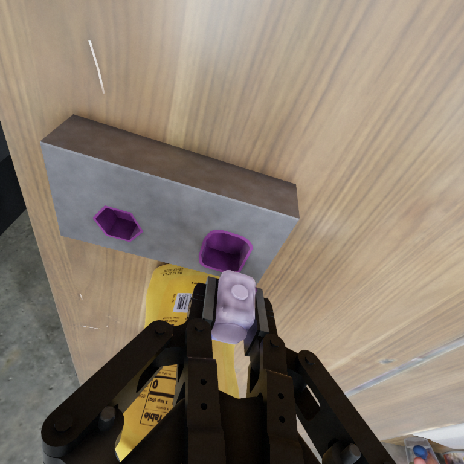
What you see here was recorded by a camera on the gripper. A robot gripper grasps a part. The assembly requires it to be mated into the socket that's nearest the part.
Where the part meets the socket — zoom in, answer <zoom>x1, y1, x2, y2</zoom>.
<zoom>160, 180, 330, 350</zoom>
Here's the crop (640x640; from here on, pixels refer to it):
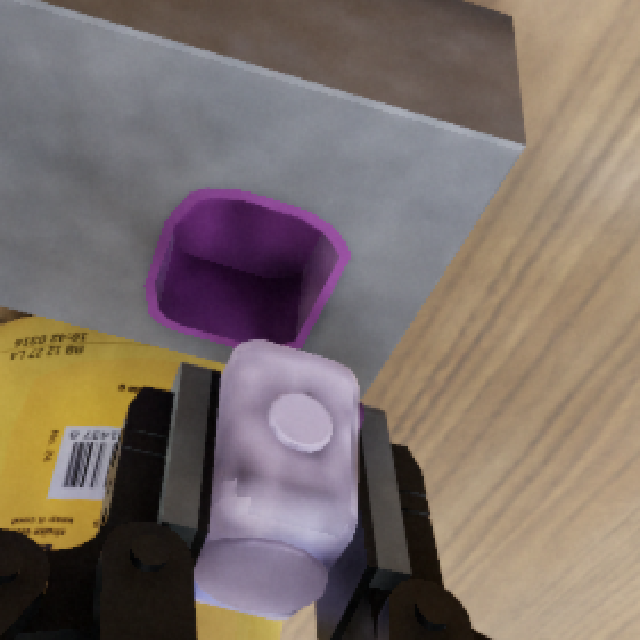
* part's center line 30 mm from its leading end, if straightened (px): x=255, y=559
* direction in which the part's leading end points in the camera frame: [0.07, -0.66, 0.75]

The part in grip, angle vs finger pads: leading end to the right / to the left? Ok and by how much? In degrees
right, 0.4 degrees
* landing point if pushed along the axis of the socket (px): x=286, y=289

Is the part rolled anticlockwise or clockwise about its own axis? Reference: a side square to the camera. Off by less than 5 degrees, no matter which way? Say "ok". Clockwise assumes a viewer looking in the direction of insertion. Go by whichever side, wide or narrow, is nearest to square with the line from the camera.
clockwise
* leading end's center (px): x=274, y=396

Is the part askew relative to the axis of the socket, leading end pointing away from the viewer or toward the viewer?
away

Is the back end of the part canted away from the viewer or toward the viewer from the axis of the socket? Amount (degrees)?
toward, 3.3 degrees
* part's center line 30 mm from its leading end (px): x=262, y=554
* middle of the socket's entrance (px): x=242, y=276
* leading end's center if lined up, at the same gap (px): x=225, y=383

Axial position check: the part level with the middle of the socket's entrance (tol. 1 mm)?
no

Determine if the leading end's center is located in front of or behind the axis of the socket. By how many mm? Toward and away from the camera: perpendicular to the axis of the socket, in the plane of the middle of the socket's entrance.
behind, 1.9 mm

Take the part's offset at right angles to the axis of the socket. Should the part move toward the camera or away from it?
toward

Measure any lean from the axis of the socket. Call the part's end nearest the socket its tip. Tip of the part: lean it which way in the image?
Right

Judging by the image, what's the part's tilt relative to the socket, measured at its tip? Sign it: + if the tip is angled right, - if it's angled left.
-1.7°
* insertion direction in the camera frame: [0.10, -0.70, 0.71]
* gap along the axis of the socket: 24.3 mm
